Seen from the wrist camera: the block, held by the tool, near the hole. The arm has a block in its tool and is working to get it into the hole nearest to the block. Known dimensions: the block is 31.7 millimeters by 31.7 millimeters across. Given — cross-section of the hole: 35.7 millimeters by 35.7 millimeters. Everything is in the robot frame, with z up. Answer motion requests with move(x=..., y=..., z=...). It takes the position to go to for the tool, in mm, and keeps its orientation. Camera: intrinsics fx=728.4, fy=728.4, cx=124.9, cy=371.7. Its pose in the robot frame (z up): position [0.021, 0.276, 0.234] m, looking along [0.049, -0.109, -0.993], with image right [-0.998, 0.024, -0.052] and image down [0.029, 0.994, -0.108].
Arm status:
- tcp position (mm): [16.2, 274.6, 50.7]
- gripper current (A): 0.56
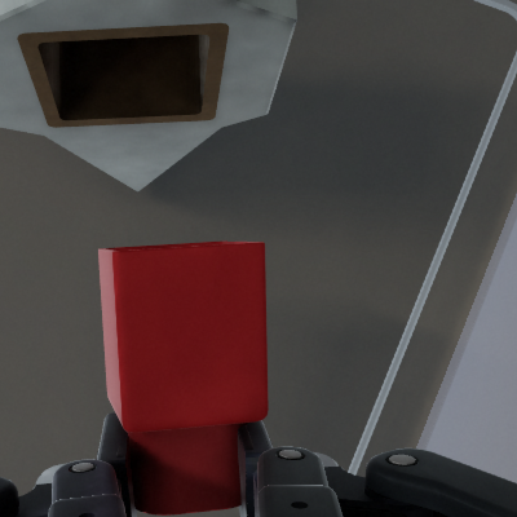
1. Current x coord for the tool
16.2
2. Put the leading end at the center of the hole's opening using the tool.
move(x=26.0, y=235.5, z=50.0)
